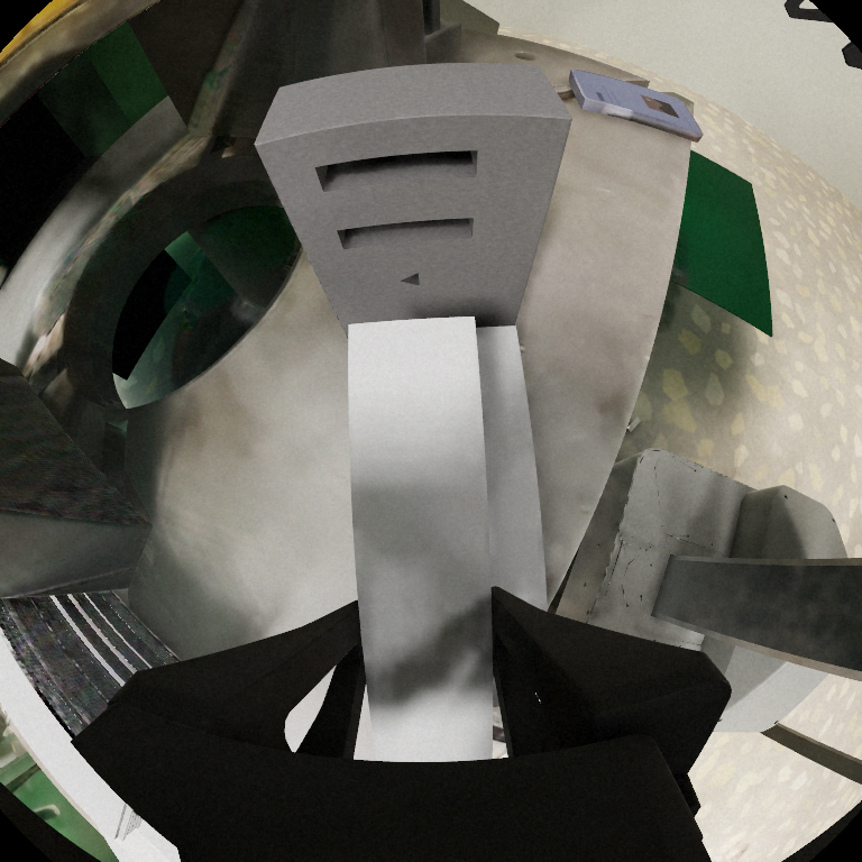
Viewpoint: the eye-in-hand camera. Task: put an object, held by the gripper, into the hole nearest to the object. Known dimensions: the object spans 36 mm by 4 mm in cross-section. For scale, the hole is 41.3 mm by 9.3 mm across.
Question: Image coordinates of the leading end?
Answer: (411, 322)
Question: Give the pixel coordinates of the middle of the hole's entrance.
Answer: (405, 232)
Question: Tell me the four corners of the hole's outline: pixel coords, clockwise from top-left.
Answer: (336, 230), (473, 217), (472, 237), (343, 249)
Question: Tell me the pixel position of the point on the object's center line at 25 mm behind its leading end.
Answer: (415, 407)
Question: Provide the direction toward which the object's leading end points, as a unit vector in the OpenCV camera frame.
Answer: [-0.05, -0.99, 0.12]
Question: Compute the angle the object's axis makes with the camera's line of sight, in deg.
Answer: 67
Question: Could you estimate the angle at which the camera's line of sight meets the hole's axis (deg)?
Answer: 47
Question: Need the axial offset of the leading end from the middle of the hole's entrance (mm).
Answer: 29
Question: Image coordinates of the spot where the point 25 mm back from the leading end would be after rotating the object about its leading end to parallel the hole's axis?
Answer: (415, 404)
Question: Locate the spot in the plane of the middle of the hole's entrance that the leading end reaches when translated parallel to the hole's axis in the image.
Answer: (407, 247)
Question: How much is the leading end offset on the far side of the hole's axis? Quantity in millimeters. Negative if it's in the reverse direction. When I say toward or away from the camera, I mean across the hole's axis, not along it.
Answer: 7
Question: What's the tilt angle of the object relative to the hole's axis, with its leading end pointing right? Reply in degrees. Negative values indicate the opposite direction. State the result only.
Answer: 1
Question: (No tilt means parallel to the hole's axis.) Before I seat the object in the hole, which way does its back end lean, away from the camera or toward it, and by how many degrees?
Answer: Away from the camera, by 7 degrees.
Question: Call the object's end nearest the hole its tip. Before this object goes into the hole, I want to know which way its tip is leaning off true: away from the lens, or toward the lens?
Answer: Toward the lens
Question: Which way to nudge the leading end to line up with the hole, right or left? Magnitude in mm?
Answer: 0 mm
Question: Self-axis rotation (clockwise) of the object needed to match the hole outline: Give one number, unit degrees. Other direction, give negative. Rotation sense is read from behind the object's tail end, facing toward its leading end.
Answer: -1
